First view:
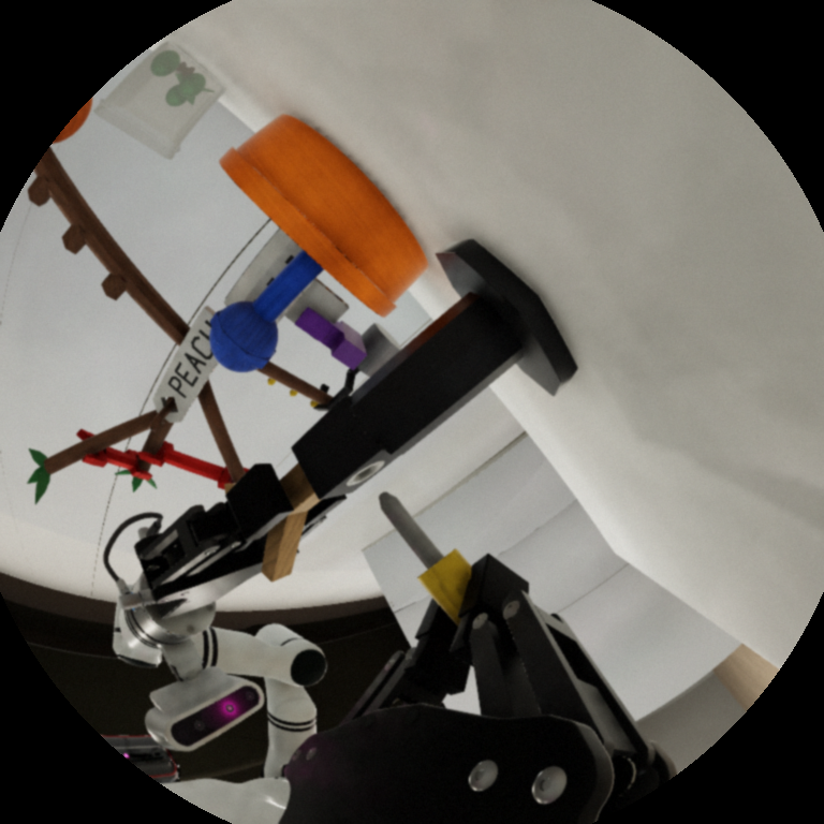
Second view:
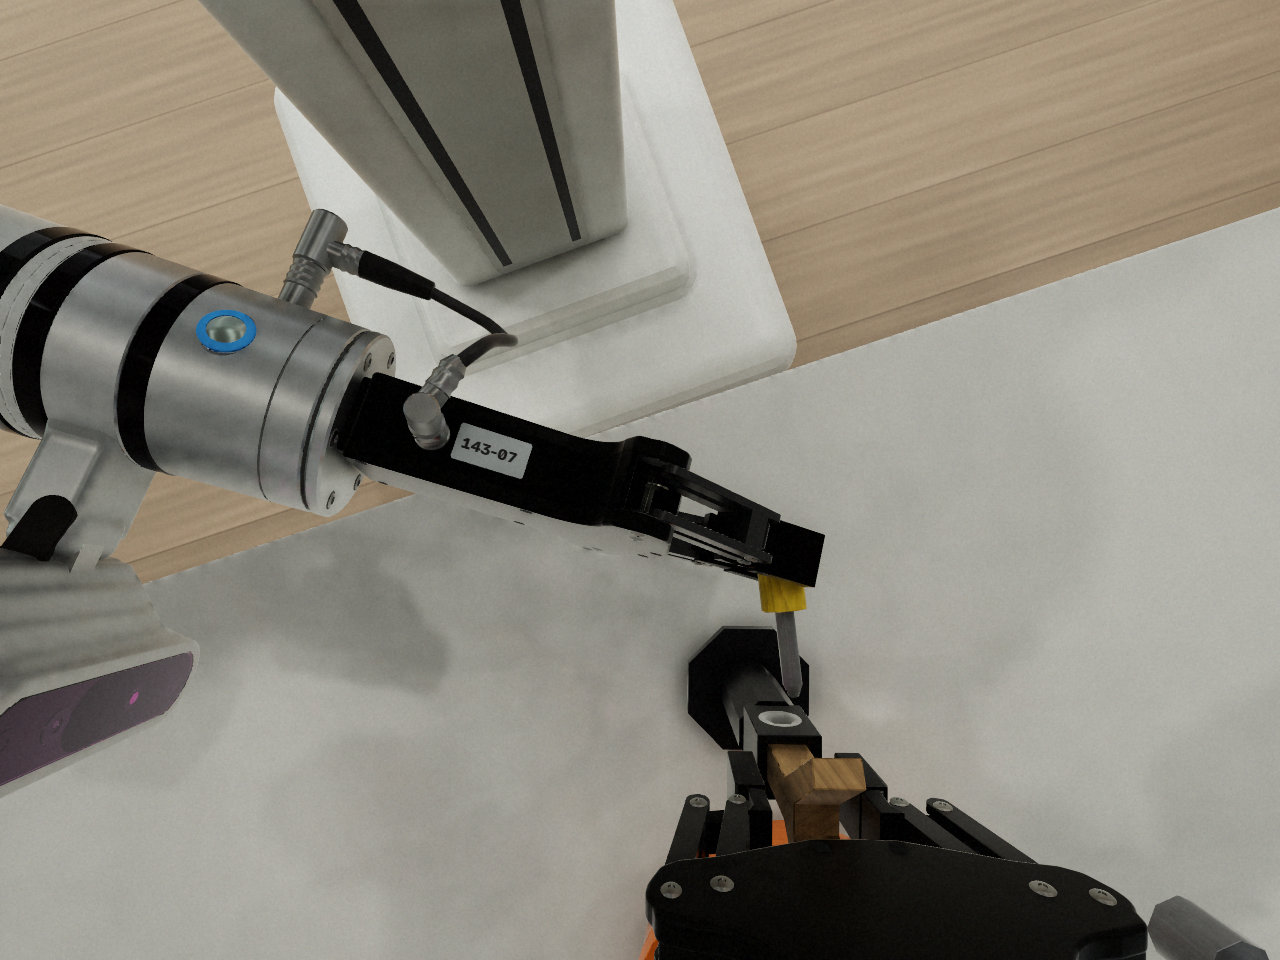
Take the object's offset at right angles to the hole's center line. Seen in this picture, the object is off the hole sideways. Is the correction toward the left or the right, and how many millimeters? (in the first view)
Toward the left, 0.8 mm
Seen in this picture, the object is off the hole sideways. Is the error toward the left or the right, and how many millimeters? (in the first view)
Toward the right, 0.8 mm
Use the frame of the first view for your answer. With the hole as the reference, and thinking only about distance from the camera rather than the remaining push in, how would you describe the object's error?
Further from the camera than the target
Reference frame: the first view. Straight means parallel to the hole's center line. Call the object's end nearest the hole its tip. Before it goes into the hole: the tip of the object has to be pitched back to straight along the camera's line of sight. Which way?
Toward the lens
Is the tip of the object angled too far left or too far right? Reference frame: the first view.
Too far left
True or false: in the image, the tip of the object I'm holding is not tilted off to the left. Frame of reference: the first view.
False
